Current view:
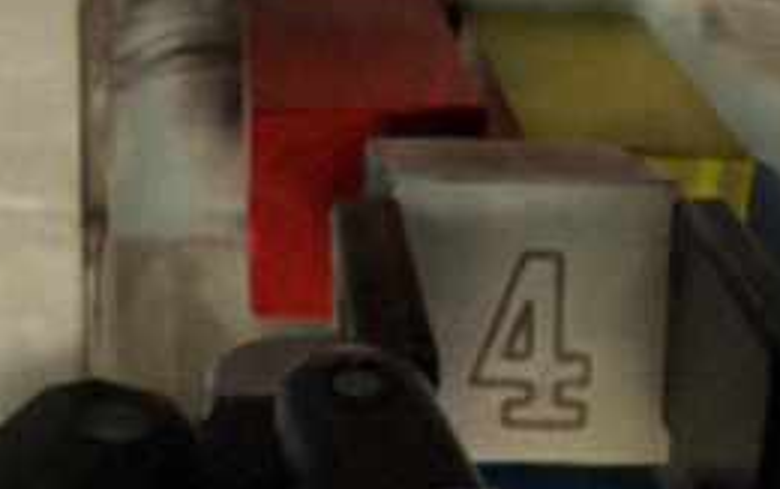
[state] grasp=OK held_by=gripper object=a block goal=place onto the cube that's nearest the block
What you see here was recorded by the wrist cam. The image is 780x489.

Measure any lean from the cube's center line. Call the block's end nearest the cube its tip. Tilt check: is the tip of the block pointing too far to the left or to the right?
left
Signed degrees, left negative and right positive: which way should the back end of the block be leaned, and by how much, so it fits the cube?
-4°
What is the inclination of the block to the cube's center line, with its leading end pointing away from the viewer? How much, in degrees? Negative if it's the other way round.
13
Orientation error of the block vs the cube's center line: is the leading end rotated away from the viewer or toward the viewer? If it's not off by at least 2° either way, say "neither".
away
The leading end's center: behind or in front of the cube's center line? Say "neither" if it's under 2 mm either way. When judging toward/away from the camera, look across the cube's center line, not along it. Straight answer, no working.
behind
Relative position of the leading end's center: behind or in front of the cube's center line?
behind
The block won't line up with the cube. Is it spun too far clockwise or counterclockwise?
It's spun 2° too far clockwise.
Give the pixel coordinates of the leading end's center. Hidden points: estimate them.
[487, 263]
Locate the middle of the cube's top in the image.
[366, 217]
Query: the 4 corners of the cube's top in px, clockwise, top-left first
[249, 108], [490, 106], [478, 320], [249, 322]
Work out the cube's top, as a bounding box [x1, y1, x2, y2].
[249, 106, 490, 322]
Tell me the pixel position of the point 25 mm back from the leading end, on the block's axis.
[526, 315]
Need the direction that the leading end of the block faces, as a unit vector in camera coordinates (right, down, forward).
[0.02, -0.15, 0.99]
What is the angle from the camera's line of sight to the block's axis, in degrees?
15°
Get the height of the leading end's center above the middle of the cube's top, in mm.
12.2 mm
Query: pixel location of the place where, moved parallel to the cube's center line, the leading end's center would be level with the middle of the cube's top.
[472, 220]
